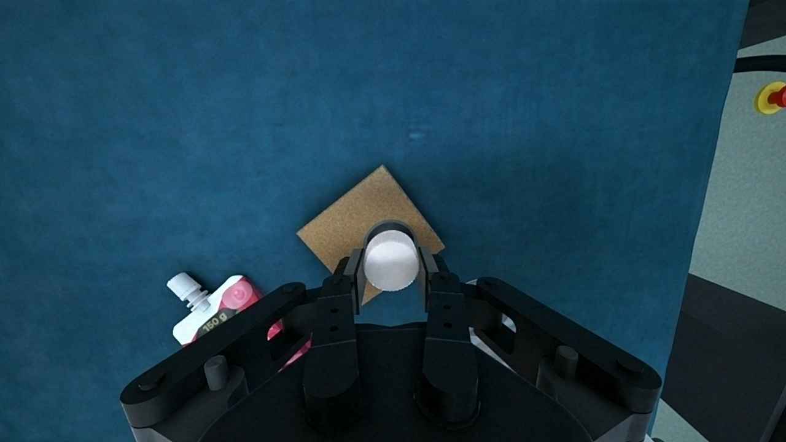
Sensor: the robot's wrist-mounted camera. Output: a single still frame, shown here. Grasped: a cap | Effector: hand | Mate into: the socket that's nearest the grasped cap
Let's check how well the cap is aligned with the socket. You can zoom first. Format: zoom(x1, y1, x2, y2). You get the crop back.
zoom(340, 170, 470, 300)
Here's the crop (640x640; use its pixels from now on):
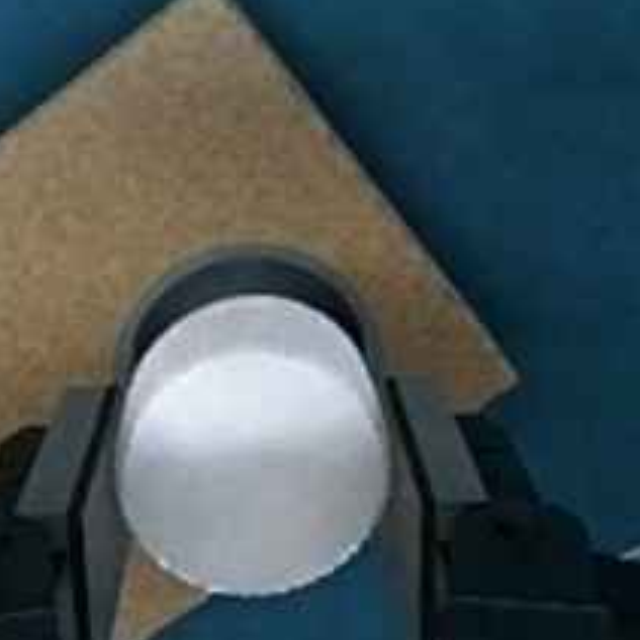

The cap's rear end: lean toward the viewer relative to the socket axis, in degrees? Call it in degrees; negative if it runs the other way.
+0.4

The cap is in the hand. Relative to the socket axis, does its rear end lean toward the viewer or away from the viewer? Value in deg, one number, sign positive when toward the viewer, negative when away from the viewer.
+0.4

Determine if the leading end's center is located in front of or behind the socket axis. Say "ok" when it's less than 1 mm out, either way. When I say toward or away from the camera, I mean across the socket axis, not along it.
in front

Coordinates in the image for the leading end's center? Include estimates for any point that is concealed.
(250, 411)

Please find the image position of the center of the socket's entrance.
(248, 373)

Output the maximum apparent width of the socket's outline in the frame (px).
245 px

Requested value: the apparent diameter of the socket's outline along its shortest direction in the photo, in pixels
228 px

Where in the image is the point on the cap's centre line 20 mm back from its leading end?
(252, 475)

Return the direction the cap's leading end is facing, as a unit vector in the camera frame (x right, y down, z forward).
[-0.02, -0.24, 0.97]

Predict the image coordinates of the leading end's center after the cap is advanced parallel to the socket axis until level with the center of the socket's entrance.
(250, 342)

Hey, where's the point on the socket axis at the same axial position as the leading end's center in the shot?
(247, 447)
